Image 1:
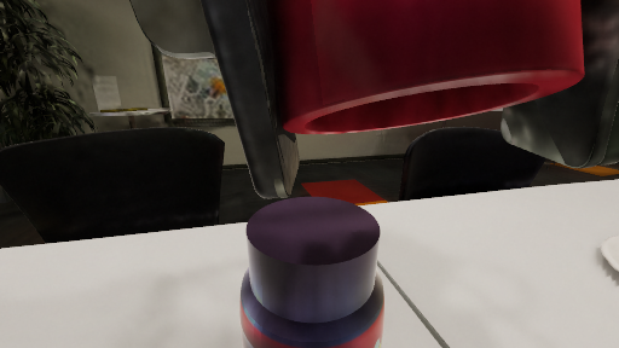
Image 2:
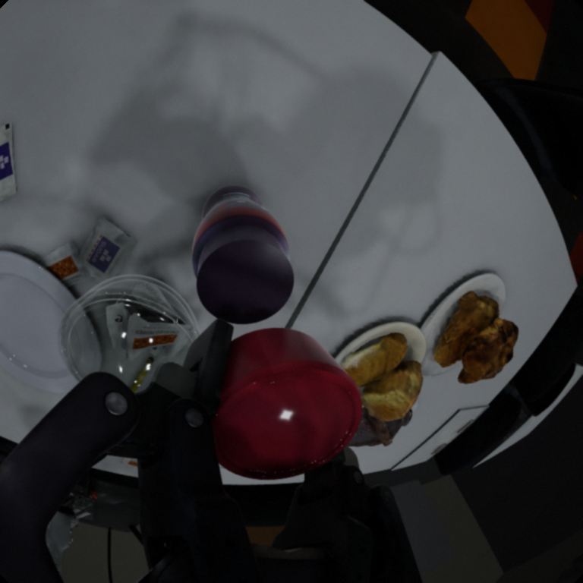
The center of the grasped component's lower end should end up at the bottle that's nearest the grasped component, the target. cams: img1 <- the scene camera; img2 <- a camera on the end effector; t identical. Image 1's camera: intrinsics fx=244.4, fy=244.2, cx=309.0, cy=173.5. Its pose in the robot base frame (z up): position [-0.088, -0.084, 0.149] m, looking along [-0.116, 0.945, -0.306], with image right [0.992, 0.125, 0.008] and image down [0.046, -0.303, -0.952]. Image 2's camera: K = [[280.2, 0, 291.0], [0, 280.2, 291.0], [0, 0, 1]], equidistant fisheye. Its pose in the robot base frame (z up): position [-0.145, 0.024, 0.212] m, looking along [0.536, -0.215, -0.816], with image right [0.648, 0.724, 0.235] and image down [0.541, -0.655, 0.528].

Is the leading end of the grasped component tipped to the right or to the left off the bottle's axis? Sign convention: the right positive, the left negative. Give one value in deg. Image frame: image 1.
9

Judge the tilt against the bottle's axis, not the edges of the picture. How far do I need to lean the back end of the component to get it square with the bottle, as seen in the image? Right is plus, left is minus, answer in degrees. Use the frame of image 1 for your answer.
9°

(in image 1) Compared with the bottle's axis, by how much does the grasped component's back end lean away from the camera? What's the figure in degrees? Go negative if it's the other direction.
13

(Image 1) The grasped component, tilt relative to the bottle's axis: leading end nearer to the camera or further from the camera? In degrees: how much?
nearer, 13°

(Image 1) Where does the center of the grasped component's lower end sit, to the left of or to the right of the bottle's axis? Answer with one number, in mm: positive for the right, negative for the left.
21.3

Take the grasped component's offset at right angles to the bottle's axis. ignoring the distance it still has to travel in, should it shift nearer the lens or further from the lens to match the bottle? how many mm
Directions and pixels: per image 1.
further from the lens, 13.6 mm
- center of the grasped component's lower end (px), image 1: (404, 116)
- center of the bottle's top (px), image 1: (313, 222)
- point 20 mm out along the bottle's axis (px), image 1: (314, 162)
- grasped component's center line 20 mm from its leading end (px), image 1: (396, 19)
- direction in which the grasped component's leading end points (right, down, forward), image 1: [0.11, 0.99, 0.06]
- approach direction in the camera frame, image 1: [-0.01, 0.95, 0.31]
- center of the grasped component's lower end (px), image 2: (269, 386)
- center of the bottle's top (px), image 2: (245, 285)
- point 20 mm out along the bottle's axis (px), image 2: (251, 313)
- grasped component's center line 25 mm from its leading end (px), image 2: (288, 430)
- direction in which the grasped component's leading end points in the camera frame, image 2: [-0.30, -0.27, 0.92]
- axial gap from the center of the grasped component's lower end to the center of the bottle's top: 34.7 mm
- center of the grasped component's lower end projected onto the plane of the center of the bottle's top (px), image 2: (256, 330)
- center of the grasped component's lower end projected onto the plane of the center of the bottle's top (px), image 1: (387, 256)

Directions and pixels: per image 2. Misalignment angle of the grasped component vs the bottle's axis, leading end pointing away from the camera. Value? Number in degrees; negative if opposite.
15

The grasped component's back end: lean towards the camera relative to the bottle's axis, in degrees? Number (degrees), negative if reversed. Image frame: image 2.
15
